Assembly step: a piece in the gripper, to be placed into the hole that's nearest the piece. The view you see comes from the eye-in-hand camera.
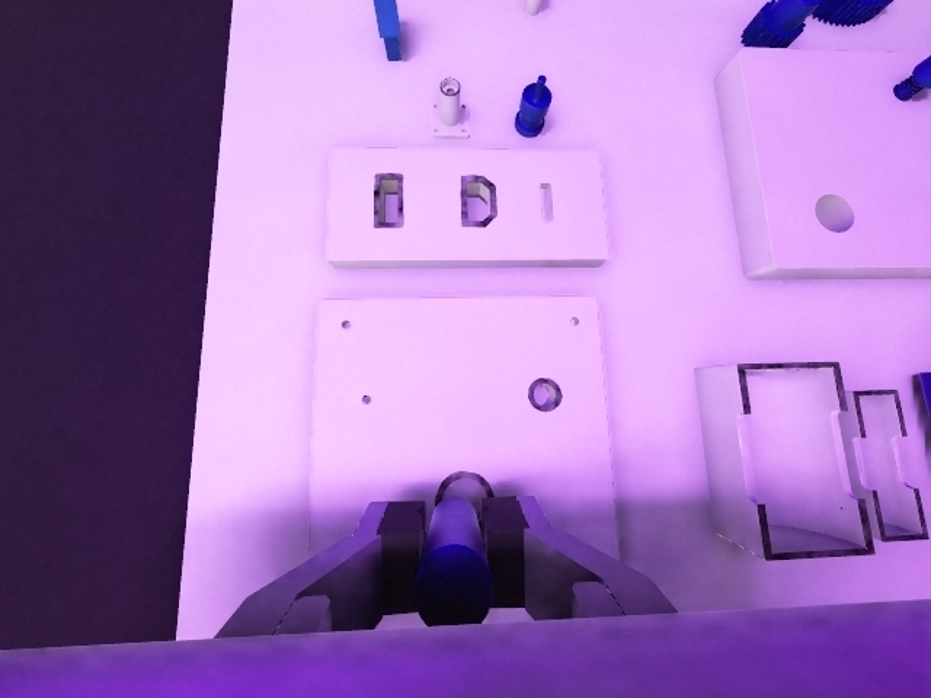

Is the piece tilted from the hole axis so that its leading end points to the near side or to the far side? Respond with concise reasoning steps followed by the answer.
If it were straight, the piece would be seen about 22° from end-on
It's seen about 14° from end-on
Its back end leans 22 - 14 = 8° to the near side, so its leading end points to the far side
So: far side
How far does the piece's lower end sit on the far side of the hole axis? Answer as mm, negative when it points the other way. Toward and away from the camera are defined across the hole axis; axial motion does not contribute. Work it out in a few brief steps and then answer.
Leading end at (454, 519), hole at (465, 502)
Gap along the axis ≈ 3.1 mm
Pushed straight in, it lands at (454, 516)
Its miss has a component of 12.2 px to the far side
Scale that way ≈ 2.93 px/mm
Offset = 12.2 / 2.93 = 4.2 mm
So: 4.2
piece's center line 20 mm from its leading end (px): (454, 539)
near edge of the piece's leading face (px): (452, 495)
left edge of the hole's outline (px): (441, 505)
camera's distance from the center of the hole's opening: 12.4 cm
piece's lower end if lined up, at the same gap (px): (465, 506)
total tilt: 7 degrees
